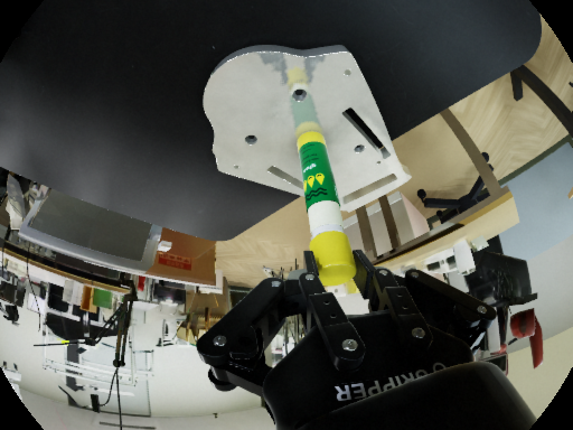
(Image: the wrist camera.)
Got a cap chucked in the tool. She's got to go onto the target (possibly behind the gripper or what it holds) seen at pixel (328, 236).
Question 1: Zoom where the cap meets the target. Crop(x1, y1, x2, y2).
crop(260, 190, 380, 310)
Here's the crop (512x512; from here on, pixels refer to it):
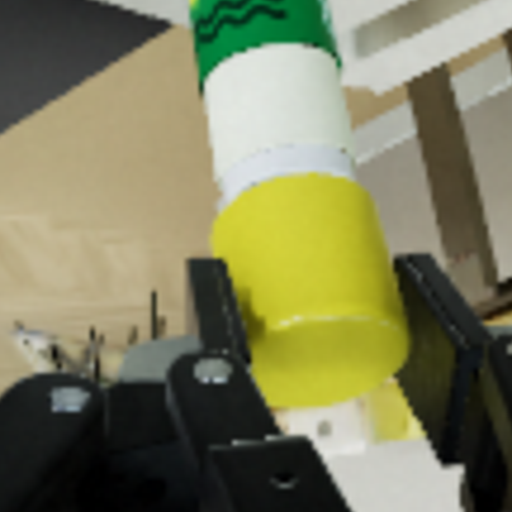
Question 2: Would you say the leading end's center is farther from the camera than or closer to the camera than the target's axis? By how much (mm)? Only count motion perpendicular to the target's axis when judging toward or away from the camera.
Hard to tell from this view: probably between 9.0 mm closer and 2.0 mm farther. I'd look again from closer, or from another side.
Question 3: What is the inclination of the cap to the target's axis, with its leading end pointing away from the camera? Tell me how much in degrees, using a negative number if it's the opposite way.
18
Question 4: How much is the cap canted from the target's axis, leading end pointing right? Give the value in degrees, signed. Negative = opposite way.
-3
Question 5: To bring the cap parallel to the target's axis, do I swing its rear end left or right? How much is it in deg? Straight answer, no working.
left, 3 deg
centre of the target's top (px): [291, 199]
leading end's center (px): [294, 229]
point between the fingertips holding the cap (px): [305, 301]
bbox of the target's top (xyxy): [227, 171, 355, 223]
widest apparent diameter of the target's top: 129 px
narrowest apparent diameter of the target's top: 49 px
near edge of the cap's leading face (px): [284, 174]
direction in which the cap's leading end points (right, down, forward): [-0.04, -0.68, 0.73]
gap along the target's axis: 7.1 mm
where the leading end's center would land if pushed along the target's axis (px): [289, 194]
